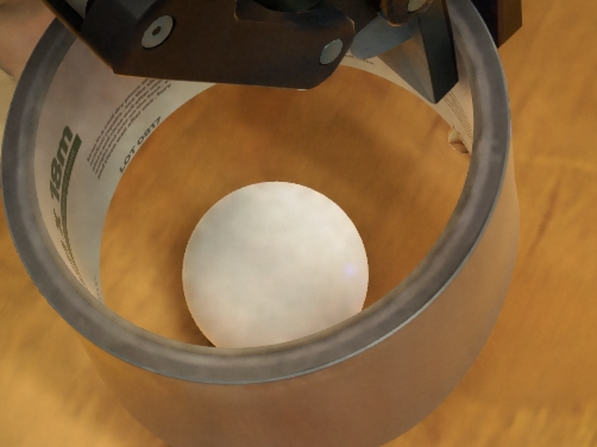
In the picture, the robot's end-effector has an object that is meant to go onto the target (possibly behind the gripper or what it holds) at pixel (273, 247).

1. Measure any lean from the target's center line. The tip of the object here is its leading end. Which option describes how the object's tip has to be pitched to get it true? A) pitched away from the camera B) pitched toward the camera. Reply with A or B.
A
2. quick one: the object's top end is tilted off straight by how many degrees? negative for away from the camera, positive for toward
-7°
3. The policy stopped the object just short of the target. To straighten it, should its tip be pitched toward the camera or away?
Its tip should be pitched away from the camera.
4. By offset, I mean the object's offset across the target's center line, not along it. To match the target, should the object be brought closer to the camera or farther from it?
Farther
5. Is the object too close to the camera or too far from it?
Too close
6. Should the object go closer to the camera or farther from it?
Farther
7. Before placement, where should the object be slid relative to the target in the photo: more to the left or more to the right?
It should be slid more to the left.
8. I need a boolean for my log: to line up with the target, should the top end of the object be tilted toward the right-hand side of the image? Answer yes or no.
yes
